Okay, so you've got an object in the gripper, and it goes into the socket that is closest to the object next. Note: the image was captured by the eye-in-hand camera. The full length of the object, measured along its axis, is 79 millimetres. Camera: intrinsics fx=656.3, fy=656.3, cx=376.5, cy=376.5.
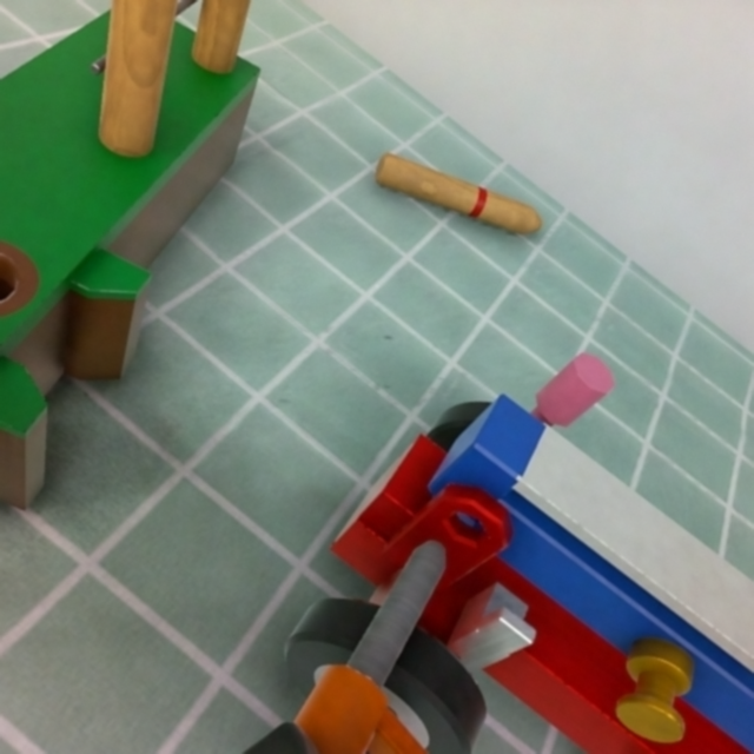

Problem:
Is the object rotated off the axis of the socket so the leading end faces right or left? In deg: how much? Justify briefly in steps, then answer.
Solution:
Leading end at (436, 546)
30 mm back along its center line: (375, 655)
If it were straight, that would be at (375, 657)
The difference has a component of 1.1 px left
At about 5.09 px/mm, that's 1.1 / 5.09 = 0.2 mm
Its back end leans asin(0.2 / 30) = 0° that way
Answer: 0°
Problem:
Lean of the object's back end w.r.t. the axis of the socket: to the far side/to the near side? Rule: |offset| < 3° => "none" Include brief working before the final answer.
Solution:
If it were straight, the object would be seen about 56° from end-on
It's seen about 55° from end-on
Its back end leans 56 - 55 = 1° to the near side, so its leading end points to the far side
Answer: none
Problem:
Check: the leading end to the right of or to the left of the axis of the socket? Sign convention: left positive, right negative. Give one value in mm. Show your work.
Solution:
Leading end at (436, 546), socket at (465, 529)
Gap along the axis ≈ 6.2 mm
Pushed straight in, it lands at (447, 527)
Its miss has a component of 17.1 px left
Scale that way ≈ 4.33 px/mm
Offset = 17.1 / 4.33 = 3.9 mm
Answer: 3.9
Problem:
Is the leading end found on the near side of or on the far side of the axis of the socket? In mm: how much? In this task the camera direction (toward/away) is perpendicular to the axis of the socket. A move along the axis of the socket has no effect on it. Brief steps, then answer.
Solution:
Leading end at (436, 546), socket at (465, 529)
Gap along the axis ≈ 6.2 mm
Pushed straight in, it lands at (447, 527)
Its miss has a component of 7.3 px to the far side
Scale that way ≈ 2.51 px/mm
Offset = 7.3 / 2.51 = 2.9 mm
Answer: Far side, 2.9 mm
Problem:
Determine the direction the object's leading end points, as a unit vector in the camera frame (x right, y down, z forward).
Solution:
[0.47, -0.55, 0.69]
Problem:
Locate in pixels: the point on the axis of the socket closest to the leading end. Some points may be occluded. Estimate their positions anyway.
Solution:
(455, 549)
